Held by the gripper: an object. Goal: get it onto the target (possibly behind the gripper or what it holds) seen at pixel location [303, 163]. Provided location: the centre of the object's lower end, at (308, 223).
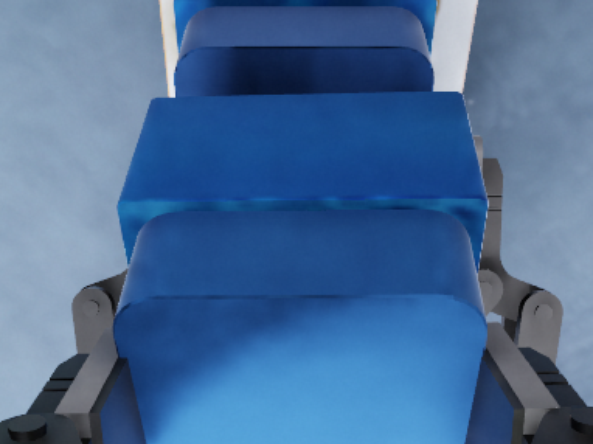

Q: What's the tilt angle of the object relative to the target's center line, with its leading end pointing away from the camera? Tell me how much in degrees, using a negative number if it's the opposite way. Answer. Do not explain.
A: 0
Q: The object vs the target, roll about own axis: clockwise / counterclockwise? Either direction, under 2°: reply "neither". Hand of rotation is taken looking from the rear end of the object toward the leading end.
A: neither
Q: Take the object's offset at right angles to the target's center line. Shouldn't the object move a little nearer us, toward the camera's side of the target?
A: Yes
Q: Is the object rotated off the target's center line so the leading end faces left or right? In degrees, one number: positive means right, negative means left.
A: 1
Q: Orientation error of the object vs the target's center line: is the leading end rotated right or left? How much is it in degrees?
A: right, 1°
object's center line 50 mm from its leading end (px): (303, 385)
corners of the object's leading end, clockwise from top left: (148, 96), (465, 91), (438, 327), (185, 327)
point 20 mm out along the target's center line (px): (303, 210)
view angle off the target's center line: 32°
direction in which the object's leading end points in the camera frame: [0.03, -0.67, 0.74]
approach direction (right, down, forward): [0.01, -0.66, 0.75]
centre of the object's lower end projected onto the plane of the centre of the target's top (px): (308, 174)
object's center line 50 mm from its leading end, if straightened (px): (309, 383)
